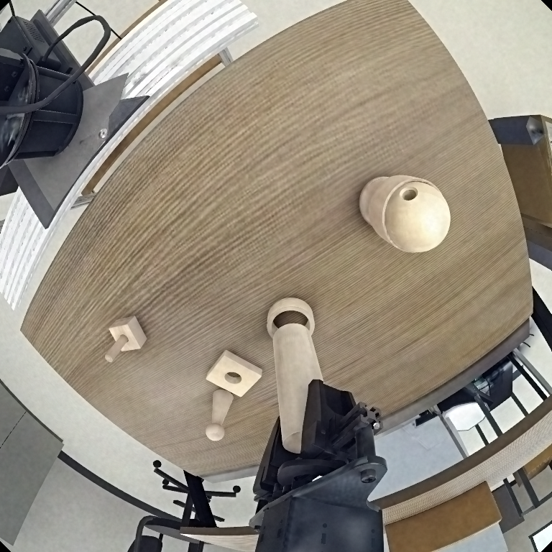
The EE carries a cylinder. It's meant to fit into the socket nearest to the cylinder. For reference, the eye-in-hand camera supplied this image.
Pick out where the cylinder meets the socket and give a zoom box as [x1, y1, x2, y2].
[240, 270, 400, 430]
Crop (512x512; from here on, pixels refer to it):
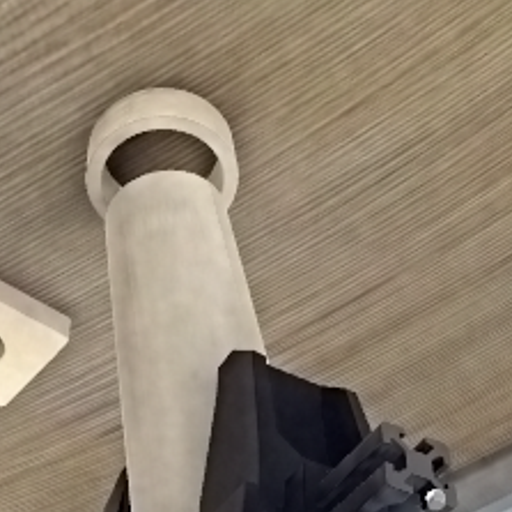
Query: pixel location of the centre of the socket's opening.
(162, 182)
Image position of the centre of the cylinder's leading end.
(165, 217)
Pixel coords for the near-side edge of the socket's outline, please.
(159, 129)
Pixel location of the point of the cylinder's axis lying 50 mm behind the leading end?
(194, 376)
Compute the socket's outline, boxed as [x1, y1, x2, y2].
[101, 130, 223, 230]
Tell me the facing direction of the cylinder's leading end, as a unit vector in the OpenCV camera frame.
[-0.07, -0.44, 0.90]
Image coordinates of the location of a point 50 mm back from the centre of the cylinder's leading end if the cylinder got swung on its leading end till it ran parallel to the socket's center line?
(172, 369)
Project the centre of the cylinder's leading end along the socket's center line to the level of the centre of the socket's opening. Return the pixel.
(162, 164)
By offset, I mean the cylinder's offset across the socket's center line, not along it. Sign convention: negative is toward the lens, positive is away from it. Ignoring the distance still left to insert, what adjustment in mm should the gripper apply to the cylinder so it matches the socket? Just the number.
6
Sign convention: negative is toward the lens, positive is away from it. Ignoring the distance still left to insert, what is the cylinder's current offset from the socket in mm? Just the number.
-6
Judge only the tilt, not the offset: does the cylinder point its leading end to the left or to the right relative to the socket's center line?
Left
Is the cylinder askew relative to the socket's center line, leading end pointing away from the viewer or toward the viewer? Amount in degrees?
Toward, 3 degrees
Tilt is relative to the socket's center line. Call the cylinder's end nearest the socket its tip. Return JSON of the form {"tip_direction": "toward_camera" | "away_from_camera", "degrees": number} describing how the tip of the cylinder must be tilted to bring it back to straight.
{"tip_direction": "away_from_camera", "degrees": 3}
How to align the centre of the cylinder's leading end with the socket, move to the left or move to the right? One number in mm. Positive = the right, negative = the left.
0
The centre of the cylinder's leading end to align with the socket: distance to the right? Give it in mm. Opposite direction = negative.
0
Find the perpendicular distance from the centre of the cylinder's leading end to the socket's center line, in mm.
6 mm
